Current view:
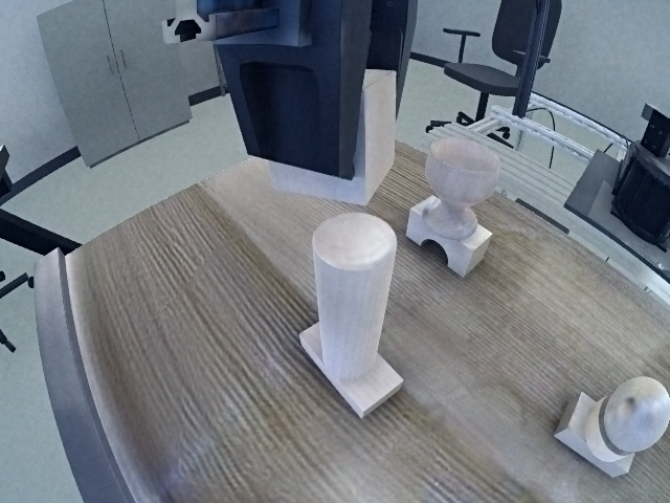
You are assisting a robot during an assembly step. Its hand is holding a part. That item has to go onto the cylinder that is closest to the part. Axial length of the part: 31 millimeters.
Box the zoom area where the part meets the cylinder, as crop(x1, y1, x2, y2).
crop(230, 100, 440, 310)
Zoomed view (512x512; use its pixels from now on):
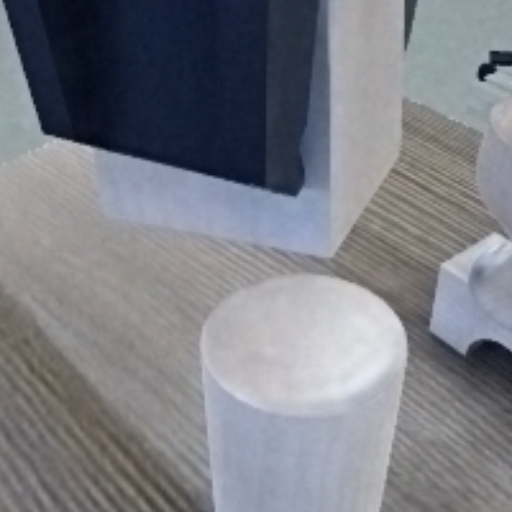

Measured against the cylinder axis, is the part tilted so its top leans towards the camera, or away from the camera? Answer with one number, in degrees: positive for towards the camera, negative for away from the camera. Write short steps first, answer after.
If it were straight, the part would be seen about 58° from end-on
It's seen about 63° from end-on
Its top leans 63 - 58 = 5° away from the camera, so its leading end points towards the camera
Answer: -5

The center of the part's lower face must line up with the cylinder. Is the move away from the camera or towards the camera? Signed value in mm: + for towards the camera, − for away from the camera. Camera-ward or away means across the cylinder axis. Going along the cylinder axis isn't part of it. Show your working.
Leading end at [260, 183], cylinder at [304, 335]
Gap along the axis ≈ 22.9 mm
Pushed straight on, it lands at [262, 315]
Its miss has a component of 19.6 px away from the camera
Scale that way ≈ 4.68 px/mm
Offset = 19.6 / 4.68 = 4.2 mm
Answer: 4.2

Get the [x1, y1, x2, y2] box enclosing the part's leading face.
[102, 127, 402, 261]

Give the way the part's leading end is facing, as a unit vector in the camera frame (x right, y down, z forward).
[0.05, 0.76, 0.65]

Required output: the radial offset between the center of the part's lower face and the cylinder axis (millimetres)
7.4
